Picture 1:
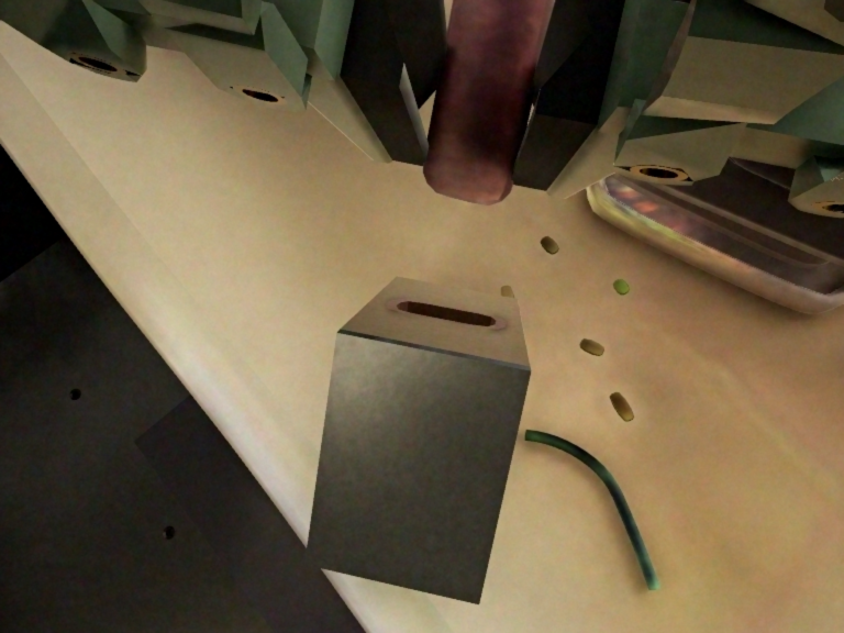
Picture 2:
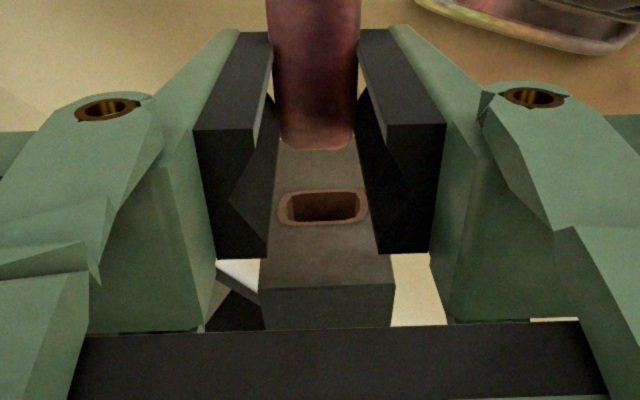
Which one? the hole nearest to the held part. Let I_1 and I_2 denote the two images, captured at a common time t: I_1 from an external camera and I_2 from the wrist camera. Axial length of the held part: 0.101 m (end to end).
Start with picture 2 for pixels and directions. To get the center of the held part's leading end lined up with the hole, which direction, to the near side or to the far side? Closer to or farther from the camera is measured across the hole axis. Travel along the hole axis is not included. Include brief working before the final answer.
Picture 2: leading end at (319, 144), hole at (322, 206)
Picture 1: leading end at (465, 201), hole at (446, 313)
Let g be the gap along the axis, d the offset away from picture 2's camera, and s the offset to the right in picture 2
s ≈ -0.2 mm
In picture 2 it looks 15.3 mm out along the axis: 0.71 g + 0.7 d = 15.3
In picture 1 it looks 22.9 mm out along the axis: 0.98 g + 0.22 d - 0.01 s = 22.9
Solving: g = 23.9 mm, d = -2.4 mm
Final answer: far side
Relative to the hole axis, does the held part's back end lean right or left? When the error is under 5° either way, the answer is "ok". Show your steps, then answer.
Leading end at (319, 144)
30 mm back along its center line: (315, 23)
If it were straight, that would be at (313, 22)
The difference has a component of 2.0 px right
At about 5.02 px/mm, that's 2.0 / 5.02 = 0.4 mm
Its back end leans asin(0.4 / 30) = 1° that way, so its leading end points left
Final answer: ok
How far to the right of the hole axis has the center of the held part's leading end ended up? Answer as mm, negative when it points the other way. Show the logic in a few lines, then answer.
Leading end at (319, 144), hole at (322, 206)
Gap along the axis ≈ 24.0 mm
Pushed straight in, it lands at (322, 212)
Its miss has a component of 0.7 px left
Scale that way ≈ 3.52 px/mm
Offset = 0.7 / 3.52 = 0.2 mm
Final answer: -0.2
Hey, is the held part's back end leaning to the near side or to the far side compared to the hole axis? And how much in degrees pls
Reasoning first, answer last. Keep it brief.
If it were straight, the held part would be seen about 53° from end-on
It's seen about 53° from end-on
Its back end leans 53 - 53 = 0°
Final answer: 0°
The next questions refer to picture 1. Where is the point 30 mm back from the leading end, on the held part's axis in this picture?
(496, 42)
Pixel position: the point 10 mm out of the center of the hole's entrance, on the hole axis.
(454, 267)
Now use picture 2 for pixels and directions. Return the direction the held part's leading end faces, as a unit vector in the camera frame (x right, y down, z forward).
[0.02, 0.72, 0.70]
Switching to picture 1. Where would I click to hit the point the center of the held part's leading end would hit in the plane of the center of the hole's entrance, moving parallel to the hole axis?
(444, 315)
